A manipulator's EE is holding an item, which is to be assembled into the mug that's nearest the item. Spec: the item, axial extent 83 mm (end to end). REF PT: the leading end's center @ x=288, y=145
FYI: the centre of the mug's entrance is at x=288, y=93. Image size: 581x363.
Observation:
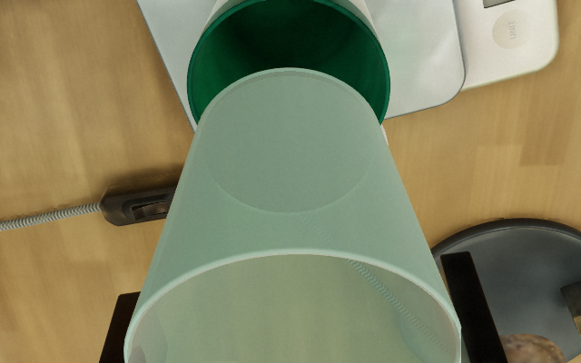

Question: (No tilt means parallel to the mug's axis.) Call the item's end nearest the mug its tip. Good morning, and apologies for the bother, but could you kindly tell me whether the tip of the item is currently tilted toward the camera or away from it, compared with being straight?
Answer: Toward

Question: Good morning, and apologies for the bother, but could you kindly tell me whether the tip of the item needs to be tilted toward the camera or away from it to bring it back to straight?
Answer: Away

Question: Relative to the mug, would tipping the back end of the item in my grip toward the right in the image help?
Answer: No

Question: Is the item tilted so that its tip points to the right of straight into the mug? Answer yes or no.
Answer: no

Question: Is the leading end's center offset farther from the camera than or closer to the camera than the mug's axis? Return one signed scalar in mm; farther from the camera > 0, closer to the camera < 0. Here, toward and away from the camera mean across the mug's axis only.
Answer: -0.1

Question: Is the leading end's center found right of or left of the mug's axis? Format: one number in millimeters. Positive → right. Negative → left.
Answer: 0.7

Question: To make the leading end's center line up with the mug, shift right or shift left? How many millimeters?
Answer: 0.7 mm left

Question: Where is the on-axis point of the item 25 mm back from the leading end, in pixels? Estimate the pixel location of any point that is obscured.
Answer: x=289, y=197

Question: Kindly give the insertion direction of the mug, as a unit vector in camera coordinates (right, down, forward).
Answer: [0.01, -0.55, 0.83]

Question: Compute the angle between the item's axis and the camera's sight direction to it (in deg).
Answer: 37

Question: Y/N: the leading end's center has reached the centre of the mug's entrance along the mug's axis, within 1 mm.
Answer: No

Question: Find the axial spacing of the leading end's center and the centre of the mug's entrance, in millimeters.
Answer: 37.3

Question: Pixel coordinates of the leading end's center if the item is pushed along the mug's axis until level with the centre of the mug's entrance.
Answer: x=290, y=93

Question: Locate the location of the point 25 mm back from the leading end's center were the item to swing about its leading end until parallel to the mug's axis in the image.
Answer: x=286, y=188

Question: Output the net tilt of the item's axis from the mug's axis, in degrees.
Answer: 7
